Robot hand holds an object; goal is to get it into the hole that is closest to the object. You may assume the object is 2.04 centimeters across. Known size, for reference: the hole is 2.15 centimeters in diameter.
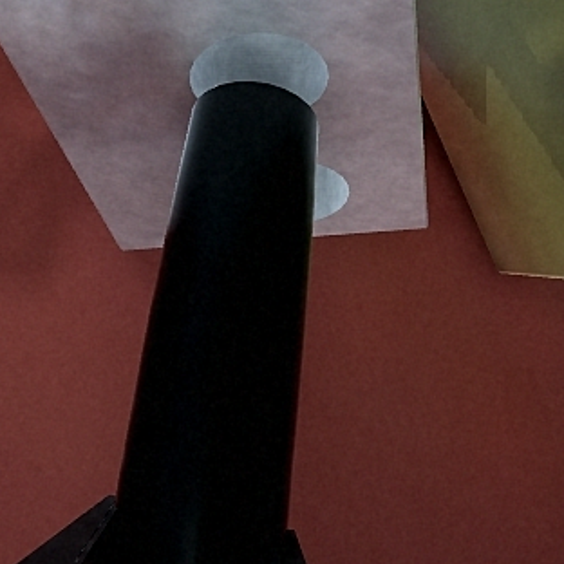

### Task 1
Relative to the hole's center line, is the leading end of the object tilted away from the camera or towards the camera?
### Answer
towards
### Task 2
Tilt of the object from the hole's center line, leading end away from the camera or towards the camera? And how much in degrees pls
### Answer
towards, 2°
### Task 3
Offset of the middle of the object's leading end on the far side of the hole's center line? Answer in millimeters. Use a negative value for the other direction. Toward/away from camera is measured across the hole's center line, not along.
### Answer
3.0
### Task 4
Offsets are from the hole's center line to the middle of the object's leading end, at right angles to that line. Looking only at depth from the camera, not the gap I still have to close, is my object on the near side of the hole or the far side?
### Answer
It's on the far side.
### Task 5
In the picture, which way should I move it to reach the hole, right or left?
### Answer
right
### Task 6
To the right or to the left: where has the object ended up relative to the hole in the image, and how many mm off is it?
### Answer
To the left, 0.7 mm
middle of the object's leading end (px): (255, 116)
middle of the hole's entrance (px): (258, 79)
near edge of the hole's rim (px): (257, 32)
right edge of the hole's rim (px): (328, 77)
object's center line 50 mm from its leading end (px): (210, 453)
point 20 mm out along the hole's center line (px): (261, 187)
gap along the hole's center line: 5.0 mm
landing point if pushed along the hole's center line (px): (254, 91)
